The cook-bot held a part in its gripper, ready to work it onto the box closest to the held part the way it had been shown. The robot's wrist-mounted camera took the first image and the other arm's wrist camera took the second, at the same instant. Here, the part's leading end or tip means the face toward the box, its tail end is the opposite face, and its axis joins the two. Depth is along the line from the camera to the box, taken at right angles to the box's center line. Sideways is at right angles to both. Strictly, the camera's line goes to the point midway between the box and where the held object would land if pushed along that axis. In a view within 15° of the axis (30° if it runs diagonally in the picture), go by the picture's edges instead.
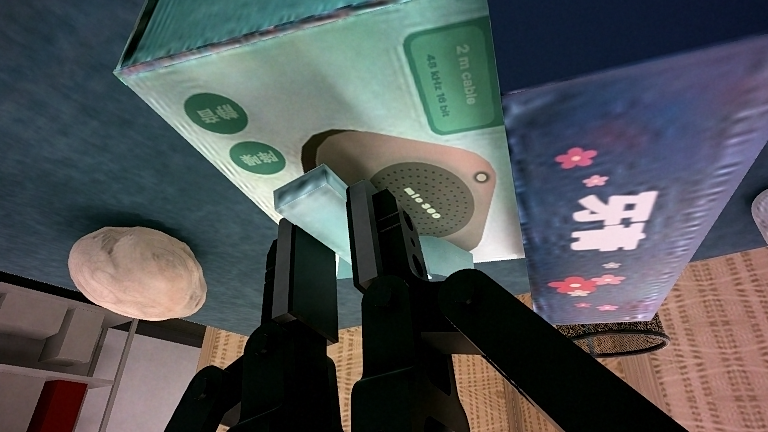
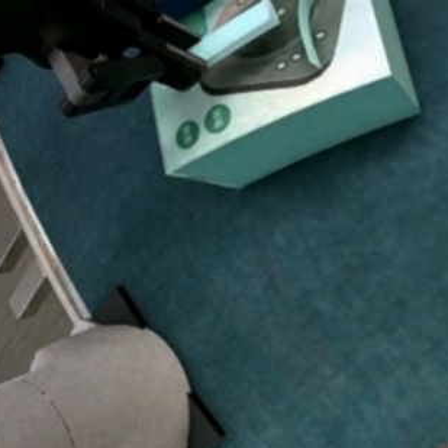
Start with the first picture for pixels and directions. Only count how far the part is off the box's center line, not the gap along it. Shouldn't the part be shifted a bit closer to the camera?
No
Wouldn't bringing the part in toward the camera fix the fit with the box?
No
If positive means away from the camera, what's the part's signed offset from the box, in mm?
-10.0 mm
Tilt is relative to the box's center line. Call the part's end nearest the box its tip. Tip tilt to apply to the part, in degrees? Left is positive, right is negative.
-12°
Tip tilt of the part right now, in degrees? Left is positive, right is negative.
+12°
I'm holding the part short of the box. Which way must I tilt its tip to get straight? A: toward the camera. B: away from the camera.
A
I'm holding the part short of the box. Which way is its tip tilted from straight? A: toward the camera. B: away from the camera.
B
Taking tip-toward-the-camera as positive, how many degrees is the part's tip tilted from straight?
-5 degrees
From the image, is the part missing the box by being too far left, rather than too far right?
Yes
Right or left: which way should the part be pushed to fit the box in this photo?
It should be pushed to the right.
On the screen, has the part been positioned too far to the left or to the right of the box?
It has been positioned too far to the left.
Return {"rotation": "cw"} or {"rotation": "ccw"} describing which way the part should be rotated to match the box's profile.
{"rotation": "cw"}
